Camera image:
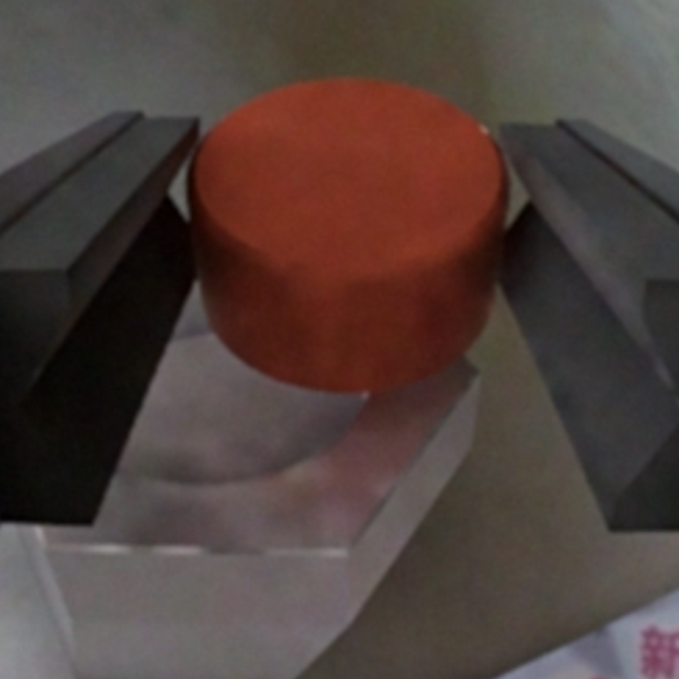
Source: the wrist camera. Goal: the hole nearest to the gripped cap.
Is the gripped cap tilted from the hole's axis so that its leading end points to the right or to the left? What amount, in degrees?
1° right
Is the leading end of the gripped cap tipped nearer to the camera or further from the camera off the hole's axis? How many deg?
7° further
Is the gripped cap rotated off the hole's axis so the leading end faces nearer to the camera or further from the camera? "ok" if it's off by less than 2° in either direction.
further
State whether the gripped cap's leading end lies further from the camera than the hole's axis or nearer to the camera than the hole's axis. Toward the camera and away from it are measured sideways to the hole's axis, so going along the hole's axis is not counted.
further
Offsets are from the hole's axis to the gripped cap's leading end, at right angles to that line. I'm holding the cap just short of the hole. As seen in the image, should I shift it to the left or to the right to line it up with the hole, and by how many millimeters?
To the left, 18.7 mm
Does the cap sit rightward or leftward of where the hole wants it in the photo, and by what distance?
Rightward, 18.7 mm
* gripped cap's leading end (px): (347, 278)
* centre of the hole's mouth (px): (217, 367)
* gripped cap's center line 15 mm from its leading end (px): (347, 193)
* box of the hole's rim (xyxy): [65, 273, 371, 484]
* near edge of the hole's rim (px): (216, 484)
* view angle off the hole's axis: 48°
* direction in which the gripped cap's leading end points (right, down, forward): [0.00, 0.61, 0.79]
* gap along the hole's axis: 12.0 mm
